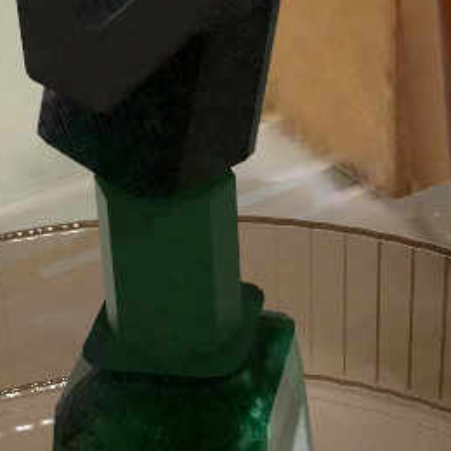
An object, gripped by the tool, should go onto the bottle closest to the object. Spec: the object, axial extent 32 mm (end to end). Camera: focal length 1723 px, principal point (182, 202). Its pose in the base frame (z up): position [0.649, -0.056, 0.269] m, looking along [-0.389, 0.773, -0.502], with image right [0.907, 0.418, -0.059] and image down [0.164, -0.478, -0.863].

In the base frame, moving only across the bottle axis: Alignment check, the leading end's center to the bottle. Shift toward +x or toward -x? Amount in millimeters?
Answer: +x, 2.9 mm
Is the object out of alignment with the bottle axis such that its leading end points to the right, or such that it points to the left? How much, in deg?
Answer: left, 12 degrees
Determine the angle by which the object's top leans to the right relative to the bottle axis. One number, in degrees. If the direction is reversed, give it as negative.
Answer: 12
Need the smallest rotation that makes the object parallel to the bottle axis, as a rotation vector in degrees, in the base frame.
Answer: [2, -12, 0]
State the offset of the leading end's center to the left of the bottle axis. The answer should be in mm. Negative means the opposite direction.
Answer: 2.5
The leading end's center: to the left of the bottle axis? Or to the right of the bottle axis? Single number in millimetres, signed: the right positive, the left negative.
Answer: -2.5
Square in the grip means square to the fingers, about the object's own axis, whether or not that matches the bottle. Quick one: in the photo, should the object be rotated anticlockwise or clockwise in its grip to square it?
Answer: It should be rotated anticlockwise in its grip.
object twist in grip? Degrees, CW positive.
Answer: +23°
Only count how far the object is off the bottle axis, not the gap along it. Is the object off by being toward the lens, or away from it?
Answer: Away from the lens, 1.4 mm.
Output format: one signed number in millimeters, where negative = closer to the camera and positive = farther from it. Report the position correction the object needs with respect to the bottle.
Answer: -1.4
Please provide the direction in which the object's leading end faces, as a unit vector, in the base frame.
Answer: [-0.21, -0.04, -0.98]
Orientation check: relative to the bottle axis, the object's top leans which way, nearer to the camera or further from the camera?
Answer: nearer
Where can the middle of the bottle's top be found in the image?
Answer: (164, 175)
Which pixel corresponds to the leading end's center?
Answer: (146, 138)
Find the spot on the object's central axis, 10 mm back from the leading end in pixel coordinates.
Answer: (155, 86)
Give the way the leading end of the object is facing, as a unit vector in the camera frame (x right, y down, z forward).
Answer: [-0.15, 0.83, 0.54]
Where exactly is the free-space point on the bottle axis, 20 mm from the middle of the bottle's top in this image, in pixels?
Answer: (156, 67)
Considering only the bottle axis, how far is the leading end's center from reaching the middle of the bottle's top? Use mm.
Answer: 6.5 mm
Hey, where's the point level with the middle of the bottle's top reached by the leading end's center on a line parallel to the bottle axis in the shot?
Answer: (149, 172)
